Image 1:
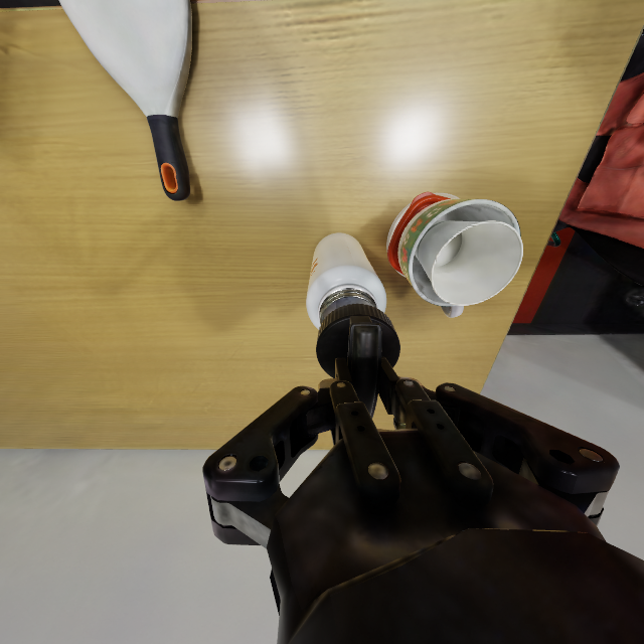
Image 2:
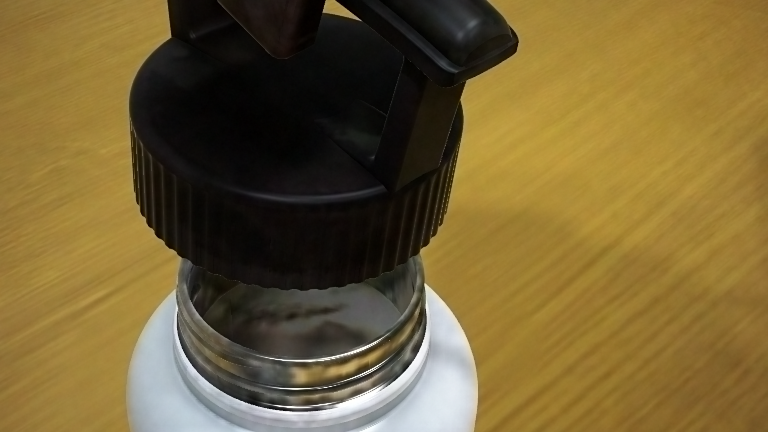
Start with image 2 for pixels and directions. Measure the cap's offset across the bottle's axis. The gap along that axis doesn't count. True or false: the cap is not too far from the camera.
True
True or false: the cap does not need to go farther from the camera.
False
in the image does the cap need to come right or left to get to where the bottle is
right
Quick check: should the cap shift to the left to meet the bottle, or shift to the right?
It should shift to the right.
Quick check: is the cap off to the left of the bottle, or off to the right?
It's off to the left.
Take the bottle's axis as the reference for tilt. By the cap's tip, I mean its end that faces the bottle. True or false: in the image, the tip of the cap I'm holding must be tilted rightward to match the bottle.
True
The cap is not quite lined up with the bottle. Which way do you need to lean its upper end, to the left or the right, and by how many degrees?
To the left, 3°
